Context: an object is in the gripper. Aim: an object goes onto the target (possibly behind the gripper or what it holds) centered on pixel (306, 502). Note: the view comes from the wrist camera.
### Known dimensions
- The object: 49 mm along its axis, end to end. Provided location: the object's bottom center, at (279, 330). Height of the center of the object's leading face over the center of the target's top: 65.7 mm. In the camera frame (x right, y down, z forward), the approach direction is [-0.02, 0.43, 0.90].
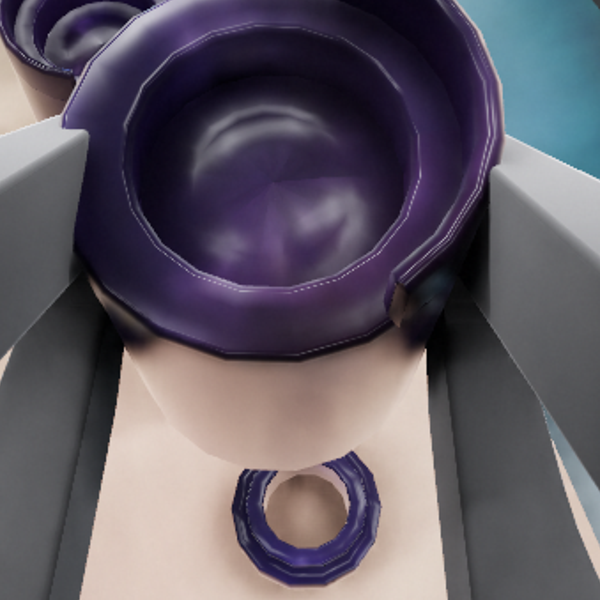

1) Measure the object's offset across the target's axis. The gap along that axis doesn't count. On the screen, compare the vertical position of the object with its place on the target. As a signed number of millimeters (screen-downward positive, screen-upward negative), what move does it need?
+5 mm
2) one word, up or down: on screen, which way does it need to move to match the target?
down
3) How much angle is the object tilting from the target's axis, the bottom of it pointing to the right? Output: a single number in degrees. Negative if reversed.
0
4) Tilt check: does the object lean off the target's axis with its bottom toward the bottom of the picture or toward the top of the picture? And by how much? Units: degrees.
Up, 4 deg
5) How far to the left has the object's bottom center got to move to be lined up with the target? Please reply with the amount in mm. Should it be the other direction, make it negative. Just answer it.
-4
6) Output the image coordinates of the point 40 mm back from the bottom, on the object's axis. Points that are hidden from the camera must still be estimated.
(272, 168)
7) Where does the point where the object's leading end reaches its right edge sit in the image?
(419, 332)
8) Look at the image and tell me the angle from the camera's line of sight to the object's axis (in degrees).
17 deg
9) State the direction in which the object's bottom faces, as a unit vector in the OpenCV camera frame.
[-0.03, 0.37, 0.93]
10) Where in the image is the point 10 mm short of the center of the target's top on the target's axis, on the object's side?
(307, 489)
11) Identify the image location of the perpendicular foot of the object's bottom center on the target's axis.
(311, 378)
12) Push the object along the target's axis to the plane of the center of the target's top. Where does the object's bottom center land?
(286, 470)
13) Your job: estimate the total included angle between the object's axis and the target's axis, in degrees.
4 deg
